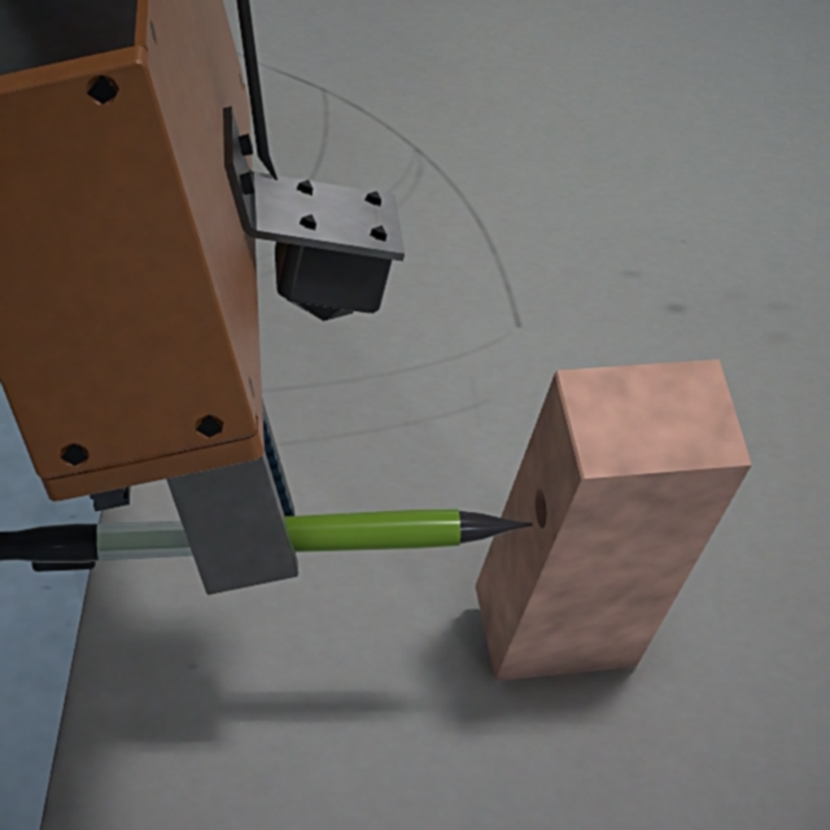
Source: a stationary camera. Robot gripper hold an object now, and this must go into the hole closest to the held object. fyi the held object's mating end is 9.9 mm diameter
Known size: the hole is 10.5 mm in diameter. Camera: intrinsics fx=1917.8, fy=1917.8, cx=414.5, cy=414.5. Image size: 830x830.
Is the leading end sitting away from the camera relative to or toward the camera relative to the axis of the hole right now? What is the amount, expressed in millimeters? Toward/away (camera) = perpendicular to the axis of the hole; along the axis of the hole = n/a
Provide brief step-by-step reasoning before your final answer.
Leading end at [532, 524], hole at [540, 508]
Gap along the axis ≈ 4.4 mm
Pushed straight in, it lands at [548, 523]
Its miss has a component of 6.7 px toward the camera
Scale that way ≈ 1.07 px/mm
Offset = 6.7 / 1.07 = 6.3 mm
=> Toward, 6.3 mm

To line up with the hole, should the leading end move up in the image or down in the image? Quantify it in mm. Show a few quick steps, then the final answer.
Leading end at [532, 524], hole at [540, 508]
Gap along the axis ≈ 4.4 mm
Pushed straight in, it lands at [548, 523]
Its miss has a component of 15.2 px down in the image
Scale that way ≈ 3.88 px/mm
Offset = 15.2 / 3.88 = 3.9 mm
=> Up, 3.9 mm

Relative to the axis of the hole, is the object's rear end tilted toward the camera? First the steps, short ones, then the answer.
Leading end at [532, 524]
50 mm back along its center line: [337, 532]
If it were straight, that would be at [340, 541]
The difference has a component of 4.3 px away from the camera
At about 0.68 px/mm, that's 4.3 / 0.68 = 6.3 mm
Its rear end leans asin(6.3 / 50) = 7° that way, so its leading end points toward the camera
=> No
